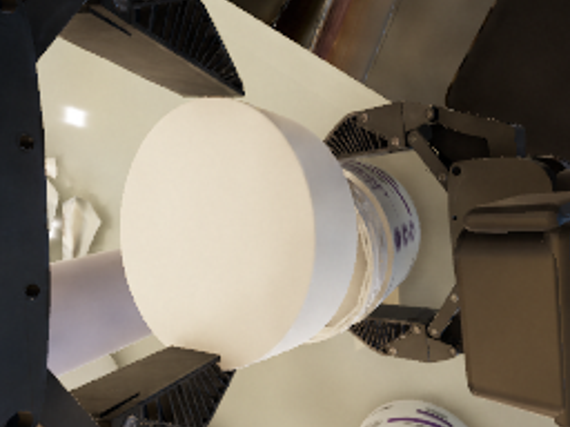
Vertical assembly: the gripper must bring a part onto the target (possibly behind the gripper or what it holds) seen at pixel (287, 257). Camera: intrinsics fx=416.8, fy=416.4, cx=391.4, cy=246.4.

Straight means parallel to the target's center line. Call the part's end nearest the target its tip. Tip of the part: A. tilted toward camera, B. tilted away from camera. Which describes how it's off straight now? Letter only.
A
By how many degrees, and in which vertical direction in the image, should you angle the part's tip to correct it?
10° up
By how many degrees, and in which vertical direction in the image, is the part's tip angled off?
10° down
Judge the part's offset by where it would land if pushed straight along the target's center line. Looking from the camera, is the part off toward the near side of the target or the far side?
Near side
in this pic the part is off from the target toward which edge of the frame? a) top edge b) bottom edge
a
